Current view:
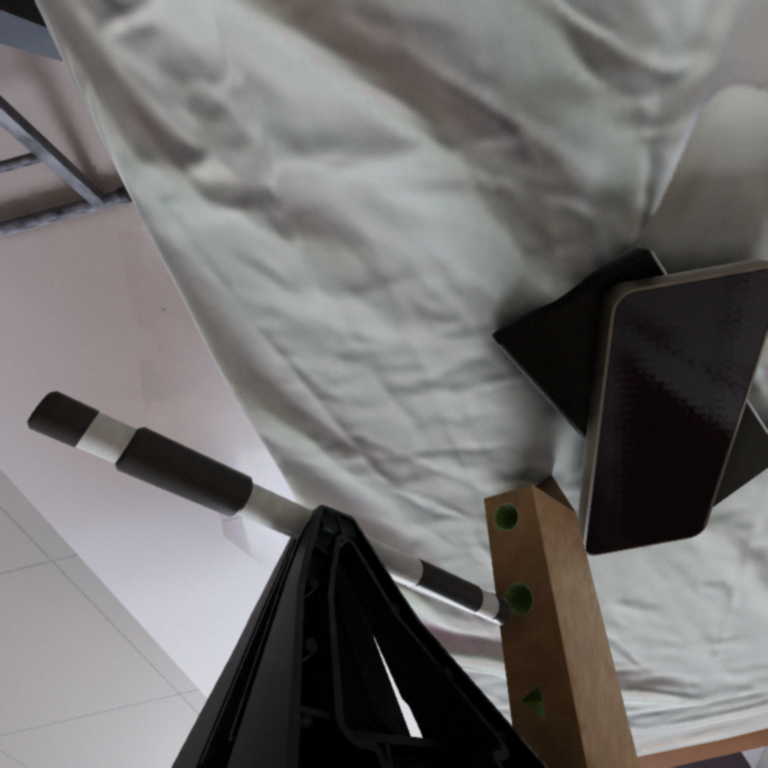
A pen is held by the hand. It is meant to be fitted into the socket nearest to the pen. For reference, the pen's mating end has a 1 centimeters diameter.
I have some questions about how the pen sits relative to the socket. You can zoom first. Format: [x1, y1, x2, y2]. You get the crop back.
[420, 540, 560, 680]
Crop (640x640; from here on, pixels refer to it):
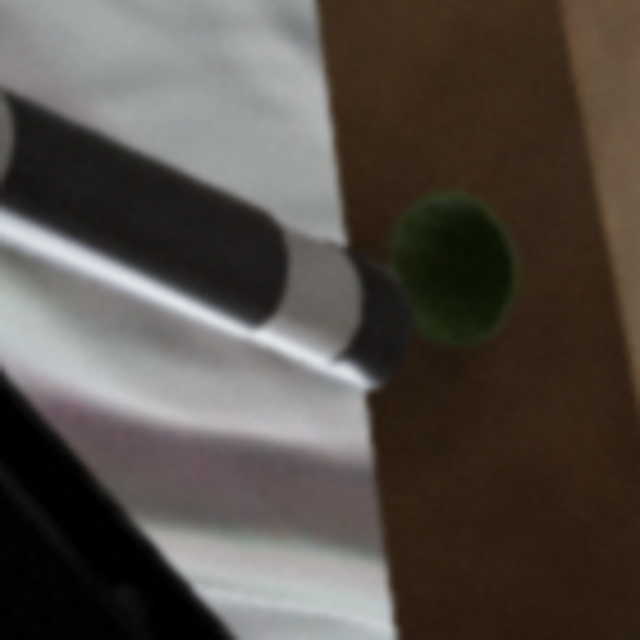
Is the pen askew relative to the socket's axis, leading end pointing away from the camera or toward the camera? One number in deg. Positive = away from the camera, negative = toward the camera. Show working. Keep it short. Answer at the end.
Leading end at (372, 327)
30 mm back along its center line: (127, 219)
If it were straight, that would be at (164, 273)
The difference has a component of 50.6 px away from the camera
At about 11.08 px/mm, that's 50.6 / 11.08 = 4.6 mm
Its rear end leans asin(4.6 / 30) = 9° that way, so its leading end points toward the camera
Answer: -9
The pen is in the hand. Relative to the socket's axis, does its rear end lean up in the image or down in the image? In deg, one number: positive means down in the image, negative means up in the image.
-6
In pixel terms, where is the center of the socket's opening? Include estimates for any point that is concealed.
(451, 268)
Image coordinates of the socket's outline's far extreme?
(393, 252)
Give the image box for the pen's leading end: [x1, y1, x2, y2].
[324, 265, 422, 393]
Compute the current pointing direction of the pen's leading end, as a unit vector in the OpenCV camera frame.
[0.75, 0.51, 0.43]
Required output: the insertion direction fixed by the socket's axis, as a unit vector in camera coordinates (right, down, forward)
[0.68, 0.44, 0.59]
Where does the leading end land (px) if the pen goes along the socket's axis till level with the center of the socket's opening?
(440, 345)
